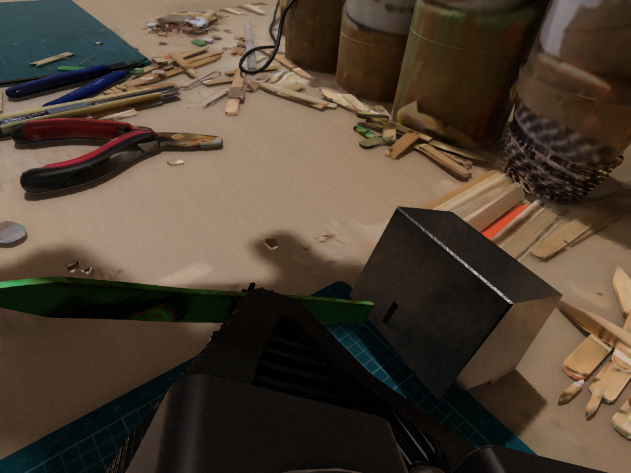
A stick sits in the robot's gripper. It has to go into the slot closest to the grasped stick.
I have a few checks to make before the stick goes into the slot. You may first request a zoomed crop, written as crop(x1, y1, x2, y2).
crop(270, 210, 450, 390)
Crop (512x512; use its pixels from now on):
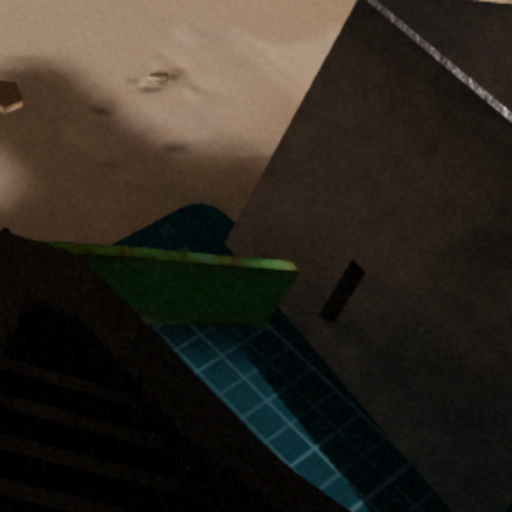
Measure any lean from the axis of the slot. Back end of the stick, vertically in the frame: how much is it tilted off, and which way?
7°, up
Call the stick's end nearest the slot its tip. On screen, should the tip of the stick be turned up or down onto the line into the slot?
up
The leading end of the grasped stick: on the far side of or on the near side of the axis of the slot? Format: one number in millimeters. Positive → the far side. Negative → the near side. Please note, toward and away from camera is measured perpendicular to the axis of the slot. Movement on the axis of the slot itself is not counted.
-5
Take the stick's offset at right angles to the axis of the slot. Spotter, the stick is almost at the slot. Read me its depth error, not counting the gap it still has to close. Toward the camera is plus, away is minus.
+5 mm
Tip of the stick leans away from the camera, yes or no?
Yes
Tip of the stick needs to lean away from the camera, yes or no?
No
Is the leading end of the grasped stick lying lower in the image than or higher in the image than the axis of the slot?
Higher
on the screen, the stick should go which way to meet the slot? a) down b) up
a
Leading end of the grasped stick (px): [280, 294]
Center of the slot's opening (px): [341, 294]
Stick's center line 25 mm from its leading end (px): [132, 287]
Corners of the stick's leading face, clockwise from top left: [295, 261], [304, 271], [265, 327], [257, 317]
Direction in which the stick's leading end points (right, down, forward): [0.74, 0.15, 0.65]
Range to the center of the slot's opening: 17.0 cm
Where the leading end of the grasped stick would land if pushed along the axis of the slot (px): [365, 283]
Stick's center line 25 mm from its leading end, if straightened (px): [125, 316]
